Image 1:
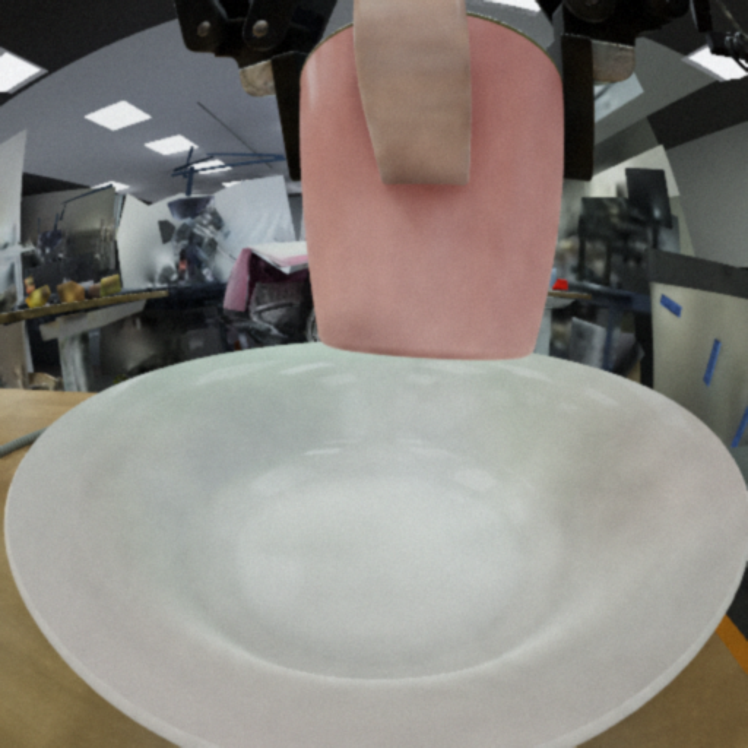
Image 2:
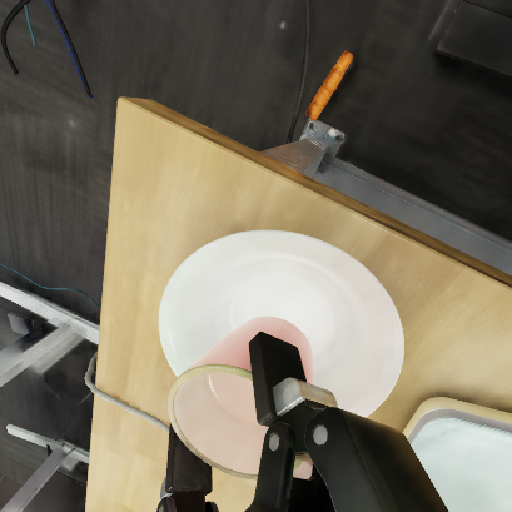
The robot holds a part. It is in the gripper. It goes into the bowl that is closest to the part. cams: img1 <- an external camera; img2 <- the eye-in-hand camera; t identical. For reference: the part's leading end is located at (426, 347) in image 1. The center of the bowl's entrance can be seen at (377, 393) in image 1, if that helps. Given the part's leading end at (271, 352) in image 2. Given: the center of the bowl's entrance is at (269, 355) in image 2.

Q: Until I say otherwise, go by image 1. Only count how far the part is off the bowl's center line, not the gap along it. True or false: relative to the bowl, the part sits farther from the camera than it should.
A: True
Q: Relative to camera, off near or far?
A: Far
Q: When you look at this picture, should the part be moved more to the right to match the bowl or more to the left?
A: left
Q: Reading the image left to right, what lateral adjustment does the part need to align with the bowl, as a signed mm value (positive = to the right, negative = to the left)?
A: -11.3 mm
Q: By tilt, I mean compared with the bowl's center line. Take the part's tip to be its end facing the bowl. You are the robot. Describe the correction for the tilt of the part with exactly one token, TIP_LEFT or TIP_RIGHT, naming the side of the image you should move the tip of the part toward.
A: TIP_RIGHT
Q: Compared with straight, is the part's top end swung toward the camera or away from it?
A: The top end is swung away from the camera.
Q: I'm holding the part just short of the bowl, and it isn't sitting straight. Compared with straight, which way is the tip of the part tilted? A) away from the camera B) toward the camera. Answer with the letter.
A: B
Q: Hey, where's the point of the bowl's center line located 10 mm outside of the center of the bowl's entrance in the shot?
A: (377, 352)
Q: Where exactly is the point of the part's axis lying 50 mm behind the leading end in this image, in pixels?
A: (432, 145)
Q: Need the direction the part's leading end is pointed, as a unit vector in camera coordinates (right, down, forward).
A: [-0.04, 0.99, 0.16]
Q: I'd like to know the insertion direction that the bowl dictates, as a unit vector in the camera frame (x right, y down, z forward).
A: [0.00, 0.97, 0.25]
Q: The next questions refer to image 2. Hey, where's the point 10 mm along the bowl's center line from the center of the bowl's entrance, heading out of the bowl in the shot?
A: (266, 364)
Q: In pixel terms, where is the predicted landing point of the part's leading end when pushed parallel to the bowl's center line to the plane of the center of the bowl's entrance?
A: (275, 342)
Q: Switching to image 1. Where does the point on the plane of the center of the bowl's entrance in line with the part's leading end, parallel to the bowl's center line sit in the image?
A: (425, 392)
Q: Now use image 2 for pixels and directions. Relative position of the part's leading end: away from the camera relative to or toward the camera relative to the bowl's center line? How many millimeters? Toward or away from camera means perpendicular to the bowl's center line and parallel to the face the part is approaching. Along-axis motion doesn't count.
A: toward, 11.3 mm
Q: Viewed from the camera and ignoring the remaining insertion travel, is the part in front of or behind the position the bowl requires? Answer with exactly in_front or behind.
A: in_front
